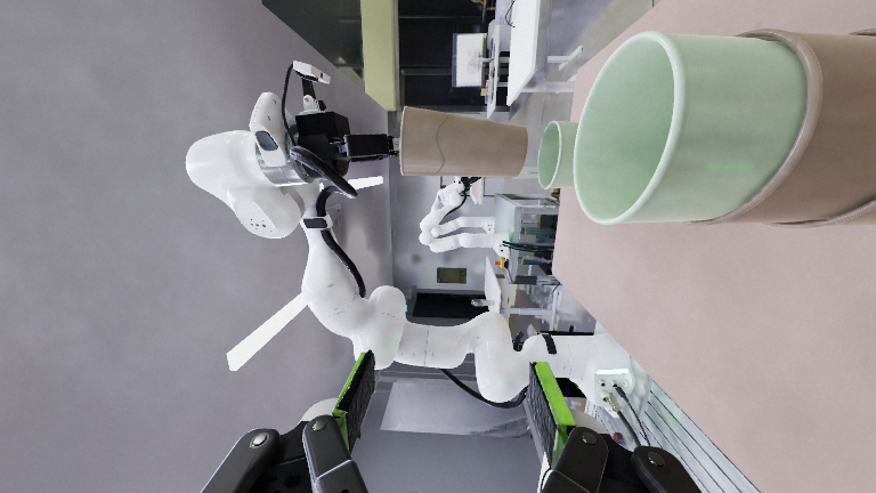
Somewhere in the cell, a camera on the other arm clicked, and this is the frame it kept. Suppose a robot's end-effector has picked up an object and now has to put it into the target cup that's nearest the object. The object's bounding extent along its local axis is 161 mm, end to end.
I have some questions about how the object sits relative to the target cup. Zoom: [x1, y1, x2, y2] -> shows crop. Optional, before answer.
[300, 50, 570, 320]
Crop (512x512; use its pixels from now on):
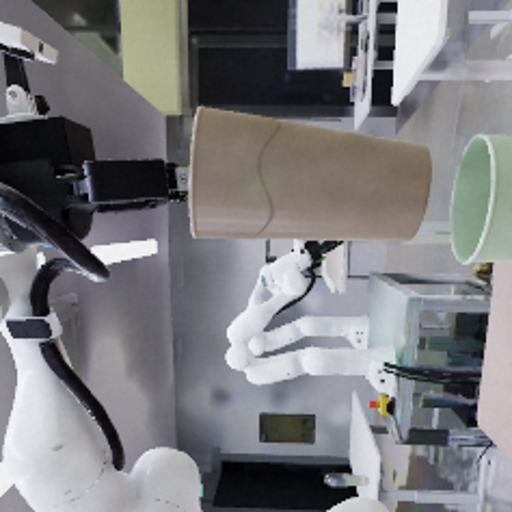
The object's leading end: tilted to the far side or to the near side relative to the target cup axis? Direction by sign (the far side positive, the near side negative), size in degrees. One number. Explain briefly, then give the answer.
If it were straight, the object would be seen about 78° from end-on
It's seen about 74° from end-on
Its back end leans 78 - 74 = 4° to the near side, so its leading end points to the far side
So: +4
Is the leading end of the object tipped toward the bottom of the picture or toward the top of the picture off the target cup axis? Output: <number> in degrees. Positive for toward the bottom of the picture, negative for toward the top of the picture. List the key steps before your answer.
Leading end at [416, 194]
50 mm back along its center line: [348, 188]
If it were straight, that would be at [347, 194]
The difference has a component of 5.5 px toward the top of the picture
At about 1.45 px/mm, that's 5.5 / 1.45 = 3.8 mm
Its back end leans asin(3.8 / 50) = 4° that way, so its leading end points toward the bottom of the picture
So: +4
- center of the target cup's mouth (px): [469, 201]
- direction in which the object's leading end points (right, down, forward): [1.00, 0.08, 0.03]
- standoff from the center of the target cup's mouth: 37.1 mm
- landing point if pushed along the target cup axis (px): [468, 195]
